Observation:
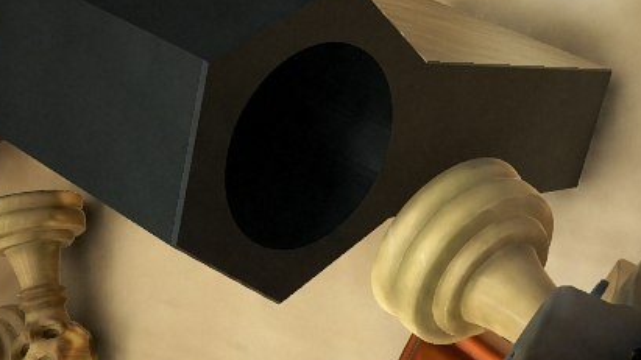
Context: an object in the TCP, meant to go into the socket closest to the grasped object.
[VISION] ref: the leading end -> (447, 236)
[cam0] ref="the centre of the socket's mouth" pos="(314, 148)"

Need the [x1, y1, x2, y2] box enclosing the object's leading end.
[369, 155, 518, 313]
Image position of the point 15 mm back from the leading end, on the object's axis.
(512, 295)
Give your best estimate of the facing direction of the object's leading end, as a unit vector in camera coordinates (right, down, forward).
[-0.66, -0.57, 0.49]
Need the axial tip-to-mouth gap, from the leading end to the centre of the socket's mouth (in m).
0.0147 m
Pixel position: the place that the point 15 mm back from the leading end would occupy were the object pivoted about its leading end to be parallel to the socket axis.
(524, 277)
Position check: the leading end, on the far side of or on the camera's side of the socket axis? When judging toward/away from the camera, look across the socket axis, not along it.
Far side
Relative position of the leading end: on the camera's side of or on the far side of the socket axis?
Far side
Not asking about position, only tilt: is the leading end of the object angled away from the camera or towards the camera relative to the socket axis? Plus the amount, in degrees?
Away, 1°
